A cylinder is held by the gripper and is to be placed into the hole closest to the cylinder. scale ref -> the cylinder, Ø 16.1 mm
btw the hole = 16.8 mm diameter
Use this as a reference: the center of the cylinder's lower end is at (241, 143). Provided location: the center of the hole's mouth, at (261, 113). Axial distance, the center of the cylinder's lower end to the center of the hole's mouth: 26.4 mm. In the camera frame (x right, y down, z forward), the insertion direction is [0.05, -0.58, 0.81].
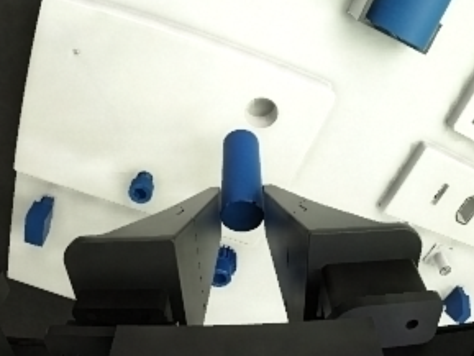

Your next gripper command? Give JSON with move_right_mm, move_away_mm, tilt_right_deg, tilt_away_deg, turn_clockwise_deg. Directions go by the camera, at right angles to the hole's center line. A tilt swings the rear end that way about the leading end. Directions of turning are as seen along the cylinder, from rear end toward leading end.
{"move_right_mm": 10.7, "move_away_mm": -2.0, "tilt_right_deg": 1, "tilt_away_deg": -4, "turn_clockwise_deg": 0}
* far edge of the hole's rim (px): (262, 128)
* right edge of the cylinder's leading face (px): (259, 142)
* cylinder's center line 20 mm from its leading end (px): (241, 169)
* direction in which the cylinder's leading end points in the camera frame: [0.05, -0.64, 0.77]
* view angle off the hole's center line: 25°
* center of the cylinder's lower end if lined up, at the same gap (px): (264, 137)
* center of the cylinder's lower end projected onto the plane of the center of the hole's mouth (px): (240, 118)
